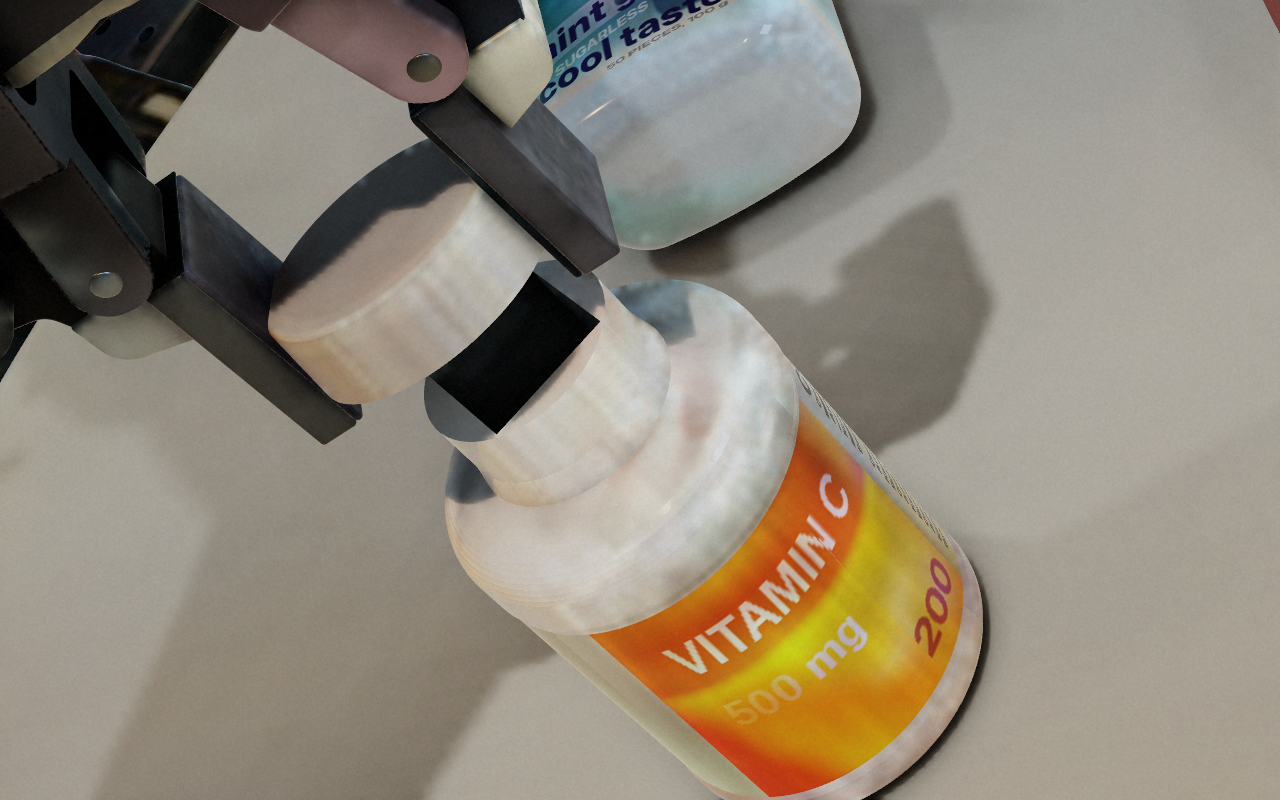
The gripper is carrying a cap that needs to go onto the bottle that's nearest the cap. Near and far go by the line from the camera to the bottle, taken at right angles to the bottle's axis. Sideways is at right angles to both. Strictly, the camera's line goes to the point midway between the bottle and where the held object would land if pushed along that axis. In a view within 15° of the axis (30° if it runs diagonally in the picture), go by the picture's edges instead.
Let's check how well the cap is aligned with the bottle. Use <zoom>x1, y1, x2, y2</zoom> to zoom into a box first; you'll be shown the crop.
<zoom>220, 40, 650, 470</zoom>
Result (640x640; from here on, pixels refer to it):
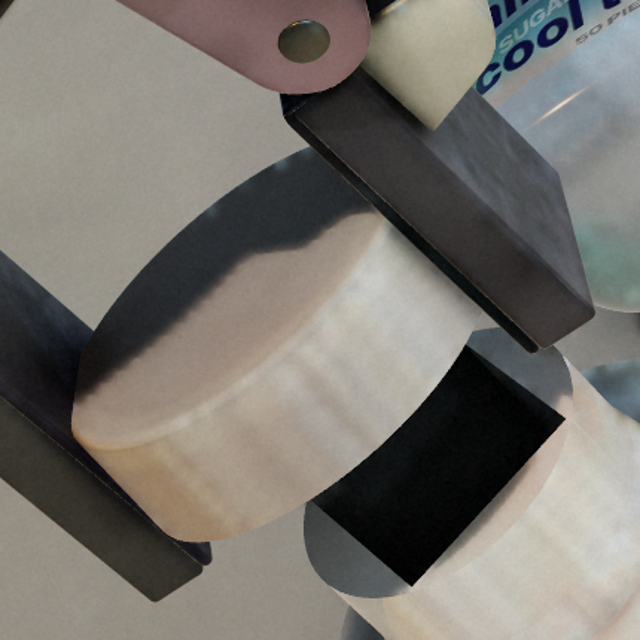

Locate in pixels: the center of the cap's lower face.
(318, 382)

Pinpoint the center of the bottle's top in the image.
(436, 460)

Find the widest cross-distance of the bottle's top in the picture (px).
329

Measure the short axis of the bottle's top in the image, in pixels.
193

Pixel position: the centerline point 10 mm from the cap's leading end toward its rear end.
(250, 306)

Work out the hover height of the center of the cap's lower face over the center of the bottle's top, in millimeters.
15

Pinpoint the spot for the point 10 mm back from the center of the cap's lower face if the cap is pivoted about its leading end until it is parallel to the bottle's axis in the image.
(252, 317)

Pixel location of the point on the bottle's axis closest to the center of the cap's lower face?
(339, 365)

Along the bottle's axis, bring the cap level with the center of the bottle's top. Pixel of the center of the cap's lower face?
(415, 477)

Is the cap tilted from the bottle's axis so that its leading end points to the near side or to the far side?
near side

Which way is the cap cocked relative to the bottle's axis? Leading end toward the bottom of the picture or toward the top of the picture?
down

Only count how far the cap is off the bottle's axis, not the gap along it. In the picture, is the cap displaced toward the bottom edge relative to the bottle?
Yes

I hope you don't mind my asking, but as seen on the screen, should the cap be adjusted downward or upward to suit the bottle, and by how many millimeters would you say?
Upward, 2 mm

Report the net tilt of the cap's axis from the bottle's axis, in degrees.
12
